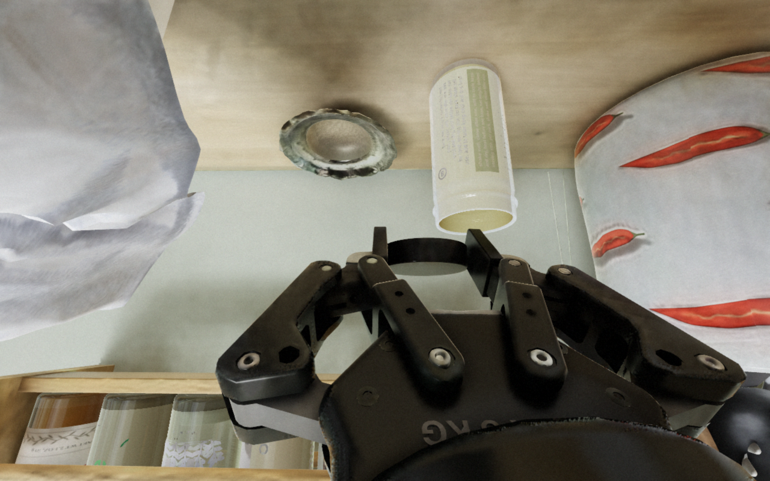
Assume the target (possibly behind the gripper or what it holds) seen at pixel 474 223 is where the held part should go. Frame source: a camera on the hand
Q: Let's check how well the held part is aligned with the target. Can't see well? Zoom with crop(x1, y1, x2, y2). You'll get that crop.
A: crop(270, 90, 610, 430)
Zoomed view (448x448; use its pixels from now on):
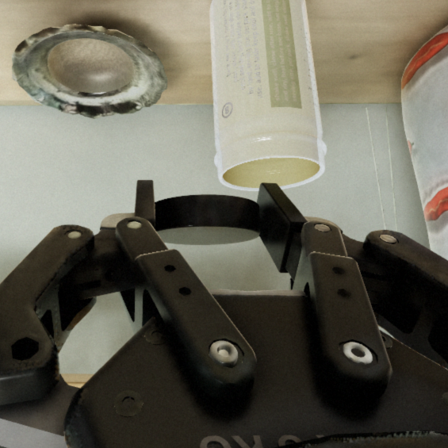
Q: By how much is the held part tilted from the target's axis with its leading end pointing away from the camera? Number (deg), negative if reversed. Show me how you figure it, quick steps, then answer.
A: Leading end at (202, 209)
10 mm back along its center line: (202, 230)
If it were straight, that would be at (203, 230)
The difference has a component of 0.1 px farther from the camera
At about 0.49 px/mm, that's 0.1 / 0.49 = 0.2 mm
Its rear end leans asin(0.2 / 10) = 1° that way, so its leading end points closer to the camera
=> -1
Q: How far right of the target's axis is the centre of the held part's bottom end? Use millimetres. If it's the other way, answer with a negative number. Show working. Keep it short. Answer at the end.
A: Leading end at (202, 209), target at (269, 175)
Gap along the axis ≈ 13.0 mm
Pushed straight on, it lands at (201, 182)
Its miss has a component of 68.5 px left
Scale that way ≈ 2.25 px/mm
Offset = 68.5 / 2.25 = 30.4 mm
=> -30.4
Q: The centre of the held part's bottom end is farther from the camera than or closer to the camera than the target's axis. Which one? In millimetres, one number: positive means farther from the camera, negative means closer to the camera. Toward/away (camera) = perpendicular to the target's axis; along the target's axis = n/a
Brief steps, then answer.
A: Leading end at (202, 209), target at (269, 175)
Gap along the axis ≈ 13.0 mm
Pushed straight on, it lands at (201, 182)
Its miss has a component of 2.3 px farther from the camera
Scale that way ≈ 0.72 px/mm
Offset = 2.3 / 0.72 = 3.2 mm
=> 3.2
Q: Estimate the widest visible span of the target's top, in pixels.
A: 109
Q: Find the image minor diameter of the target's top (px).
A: 34
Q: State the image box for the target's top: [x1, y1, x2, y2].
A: [217, 155, 326, 191]
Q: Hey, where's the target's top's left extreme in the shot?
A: (217, 179)
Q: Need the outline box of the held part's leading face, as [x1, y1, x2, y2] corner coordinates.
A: [147, 194, 259, 220]
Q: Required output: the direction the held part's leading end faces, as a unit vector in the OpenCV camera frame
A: [0.01, -0.96, 0.27]
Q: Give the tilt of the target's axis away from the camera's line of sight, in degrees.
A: 71
